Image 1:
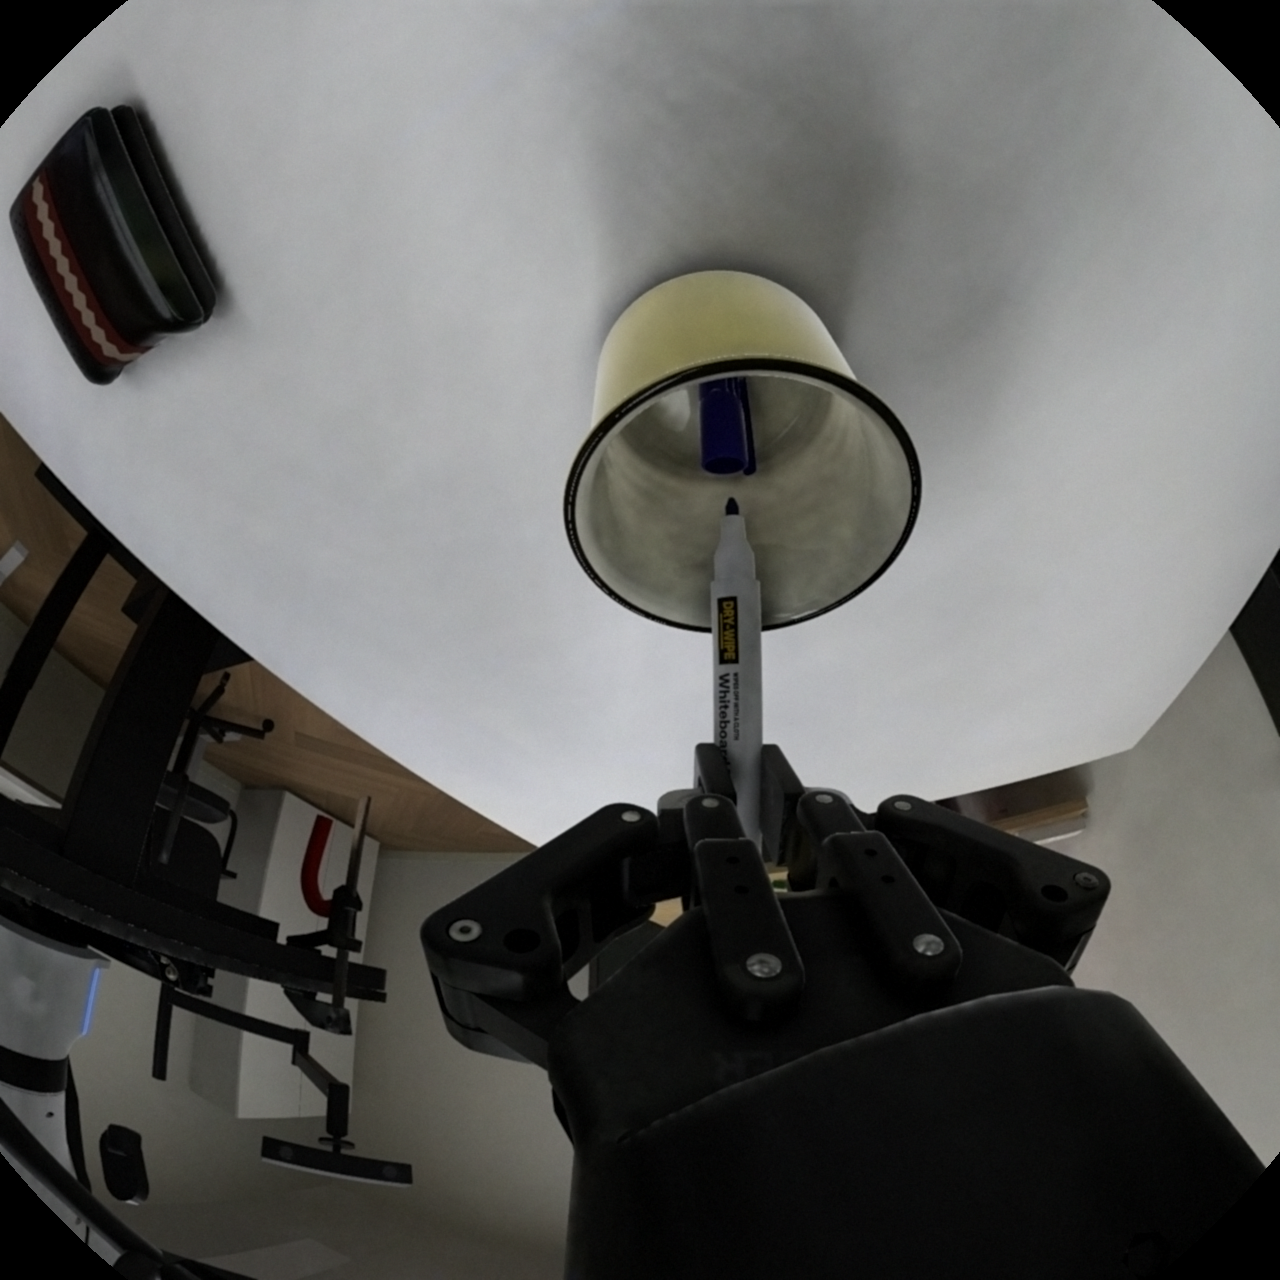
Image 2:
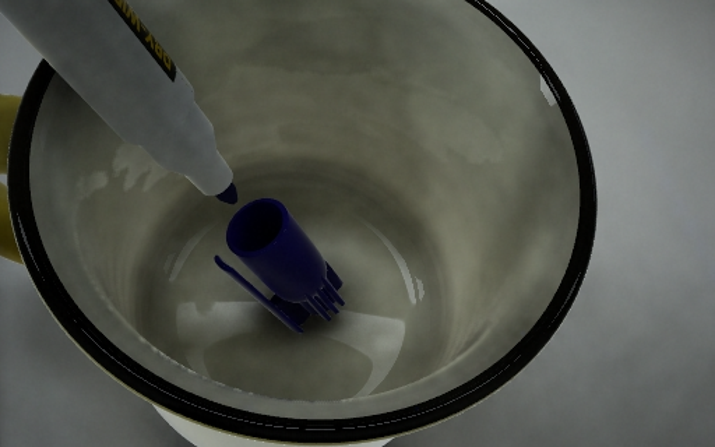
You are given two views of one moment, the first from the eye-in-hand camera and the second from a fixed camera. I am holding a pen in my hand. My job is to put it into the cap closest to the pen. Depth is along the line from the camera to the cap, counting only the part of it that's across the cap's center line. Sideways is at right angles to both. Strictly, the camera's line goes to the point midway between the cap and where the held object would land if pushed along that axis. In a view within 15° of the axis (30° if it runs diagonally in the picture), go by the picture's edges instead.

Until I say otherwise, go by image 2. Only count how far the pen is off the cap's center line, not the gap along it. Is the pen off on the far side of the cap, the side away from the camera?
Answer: No
